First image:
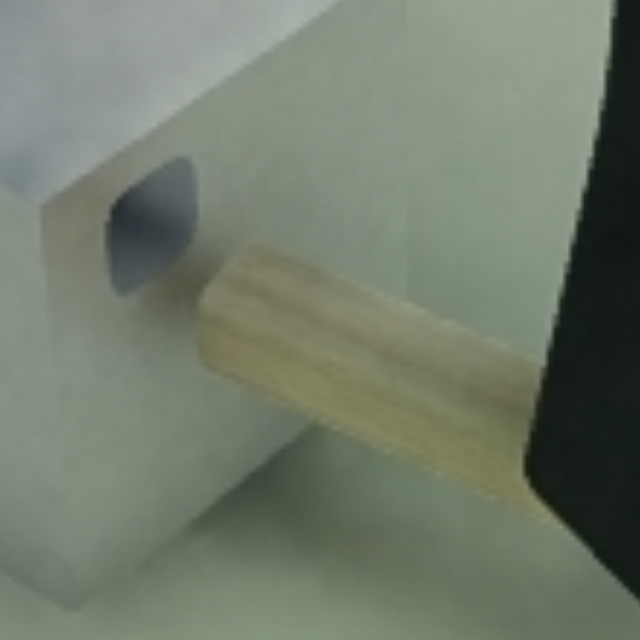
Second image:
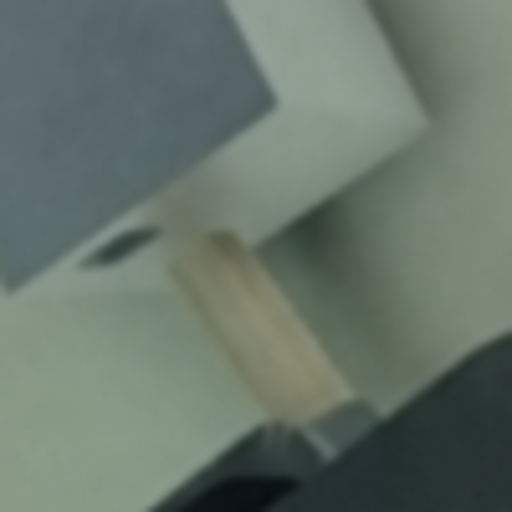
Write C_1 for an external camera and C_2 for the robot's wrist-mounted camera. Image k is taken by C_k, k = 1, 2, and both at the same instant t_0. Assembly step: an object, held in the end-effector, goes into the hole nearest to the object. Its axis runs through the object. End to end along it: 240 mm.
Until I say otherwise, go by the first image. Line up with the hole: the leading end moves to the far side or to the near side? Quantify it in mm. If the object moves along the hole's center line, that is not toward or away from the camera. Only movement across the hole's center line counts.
8.3 mm to the near side
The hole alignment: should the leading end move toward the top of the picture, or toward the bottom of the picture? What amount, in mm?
2.2 mm up
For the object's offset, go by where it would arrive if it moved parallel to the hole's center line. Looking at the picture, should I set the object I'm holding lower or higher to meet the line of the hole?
higher
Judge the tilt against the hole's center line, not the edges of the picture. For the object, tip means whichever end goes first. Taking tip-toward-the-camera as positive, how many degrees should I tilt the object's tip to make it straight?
-7 degrees
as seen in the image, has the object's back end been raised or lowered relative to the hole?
it's been raised.
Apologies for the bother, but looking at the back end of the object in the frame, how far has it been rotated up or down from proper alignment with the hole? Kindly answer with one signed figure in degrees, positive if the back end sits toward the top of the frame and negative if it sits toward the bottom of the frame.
+4°
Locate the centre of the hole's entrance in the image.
[152, 225]
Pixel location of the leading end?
[226, 303]
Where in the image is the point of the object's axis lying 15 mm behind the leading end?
[424, 389]
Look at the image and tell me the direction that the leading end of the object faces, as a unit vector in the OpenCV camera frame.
[-0.87, -0.37, 0.32]
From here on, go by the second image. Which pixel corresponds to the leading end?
[197, 249]
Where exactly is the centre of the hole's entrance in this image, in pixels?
[119, 248]
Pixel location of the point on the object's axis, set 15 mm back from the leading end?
[280, 366]
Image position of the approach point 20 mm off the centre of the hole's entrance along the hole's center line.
[208, 423]
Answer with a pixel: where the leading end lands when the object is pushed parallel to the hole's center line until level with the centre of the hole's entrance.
[187, 229]
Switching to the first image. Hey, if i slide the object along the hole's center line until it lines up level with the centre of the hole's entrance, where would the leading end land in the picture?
[199, 288]
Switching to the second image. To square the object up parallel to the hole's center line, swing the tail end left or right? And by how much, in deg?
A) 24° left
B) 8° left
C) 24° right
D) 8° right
B
